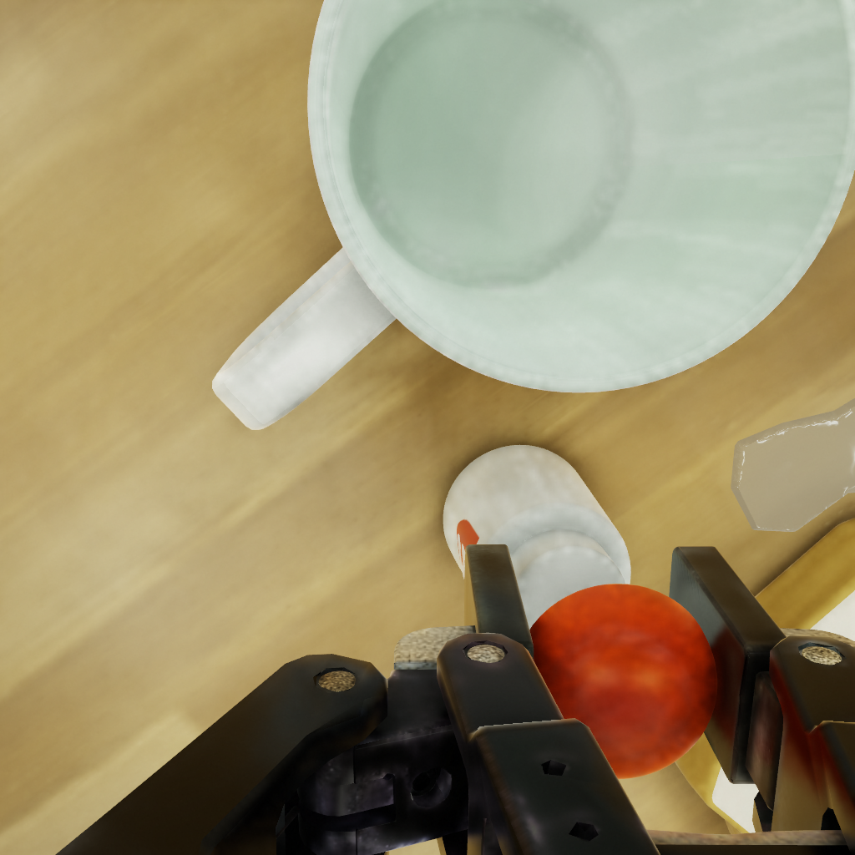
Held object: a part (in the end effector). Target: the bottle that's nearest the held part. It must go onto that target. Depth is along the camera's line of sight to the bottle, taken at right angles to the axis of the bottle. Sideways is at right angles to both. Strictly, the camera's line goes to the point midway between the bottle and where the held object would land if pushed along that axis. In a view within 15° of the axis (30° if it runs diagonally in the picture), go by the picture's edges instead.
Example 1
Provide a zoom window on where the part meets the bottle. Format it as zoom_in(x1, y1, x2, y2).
zoom_in(435, 435, 855, 855)
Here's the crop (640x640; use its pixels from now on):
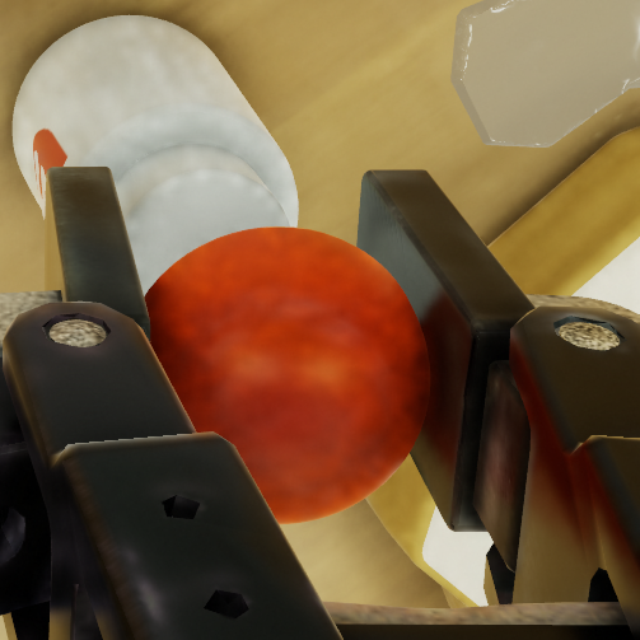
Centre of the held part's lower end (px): x=269, y=359
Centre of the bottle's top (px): x=205, y=257
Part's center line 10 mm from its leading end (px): x=290, y=415
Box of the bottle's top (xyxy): [114, 170, 295, 342]
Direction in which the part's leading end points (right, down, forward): [-0.02, -0.28, 0.96]
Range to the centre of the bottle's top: 18.0 cm
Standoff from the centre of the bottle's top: 2.90 cm
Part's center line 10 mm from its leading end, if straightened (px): x=300, y=410
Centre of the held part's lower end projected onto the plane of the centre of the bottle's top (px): x=198, y=242

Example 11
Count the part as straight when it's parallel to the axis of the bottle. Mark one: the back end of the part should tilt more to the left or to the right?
right

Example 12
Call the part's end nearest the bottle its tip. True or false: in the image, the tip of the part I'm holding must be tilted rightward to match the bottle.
False

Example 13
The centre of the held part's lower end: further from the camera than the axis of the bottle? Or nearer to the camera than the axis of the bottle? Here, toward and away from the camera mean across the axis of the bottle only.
Nearer
